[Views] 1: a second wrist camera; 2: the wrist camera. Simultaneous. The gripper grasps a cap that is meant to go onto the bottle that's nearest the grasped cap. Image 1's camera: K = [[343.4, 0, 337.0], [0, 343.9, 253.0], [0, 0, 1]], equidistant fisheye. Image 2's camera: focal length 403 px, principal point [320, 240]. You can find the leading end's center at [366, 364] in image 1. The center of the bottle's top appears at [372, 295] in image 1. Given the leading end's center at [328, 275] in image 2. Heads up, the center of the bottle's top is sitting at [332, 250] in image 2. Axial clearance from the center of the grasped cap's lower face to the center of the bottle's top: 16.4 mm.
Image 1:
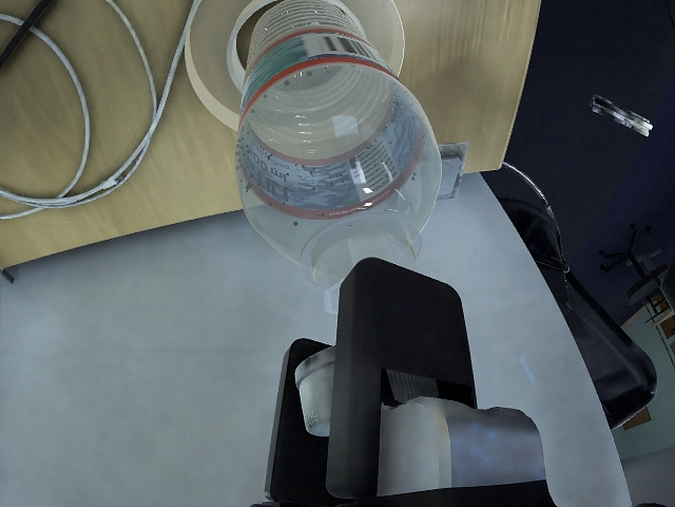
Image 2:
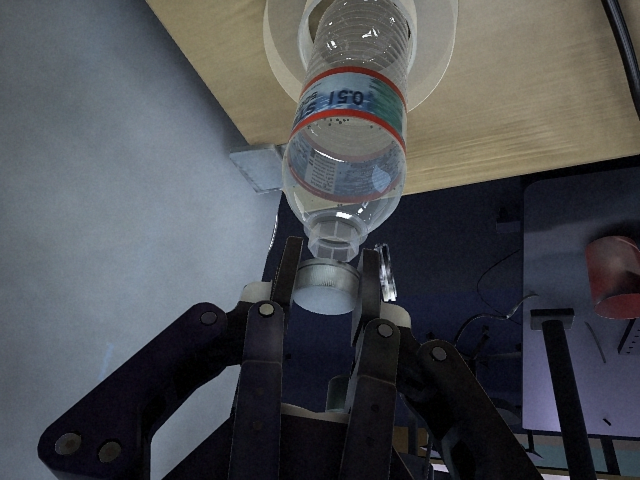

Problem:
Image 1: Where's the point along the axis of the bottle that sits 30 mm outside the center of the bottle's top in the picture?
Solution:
[404, 424]

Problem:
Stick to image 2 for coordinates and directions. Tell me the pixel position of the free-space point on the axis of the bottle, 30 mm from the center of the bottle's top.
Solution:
[324, 310]

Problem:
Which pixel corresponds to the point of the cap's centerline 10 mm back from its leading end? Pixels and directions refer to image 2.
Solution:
[325, 296]

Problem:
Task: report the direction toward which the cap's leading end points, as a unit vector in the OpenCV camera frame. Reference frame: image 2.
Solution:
[0.13, -0.82, 0.56]

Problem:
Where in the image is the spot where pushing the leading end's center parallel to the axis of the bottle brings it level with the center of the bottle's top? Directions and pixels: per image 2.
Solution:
[332, 244]

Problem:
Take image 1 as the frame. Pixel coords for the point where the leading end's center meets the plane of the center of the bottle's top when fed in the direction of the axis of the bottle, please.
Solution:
[351, 295]

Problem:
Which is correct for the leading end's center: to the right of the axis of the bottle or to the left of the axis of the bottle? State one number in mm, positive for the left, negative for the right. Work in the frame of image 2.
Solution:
0.6

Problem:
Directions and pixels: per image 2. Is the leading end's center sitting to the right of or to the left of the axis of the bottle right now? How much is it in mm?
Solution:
0.6 mm left

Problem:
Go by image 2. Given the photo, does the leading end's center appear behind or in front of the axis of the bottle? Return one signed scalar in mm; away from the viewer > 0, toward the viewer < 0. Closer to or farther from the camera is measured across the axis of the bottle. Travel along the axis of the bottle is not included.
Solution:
-5.1

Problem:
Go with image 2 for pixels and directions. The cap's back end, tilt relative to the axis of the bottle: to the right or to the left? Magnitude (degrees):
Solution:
0°

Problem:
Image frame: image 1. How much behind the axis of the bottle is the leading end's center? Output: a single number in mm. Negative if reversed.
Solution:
-2.3

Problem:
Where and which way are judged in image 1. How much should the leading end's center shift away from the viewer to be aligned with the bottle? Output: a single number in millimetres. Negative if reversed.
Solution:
2.3
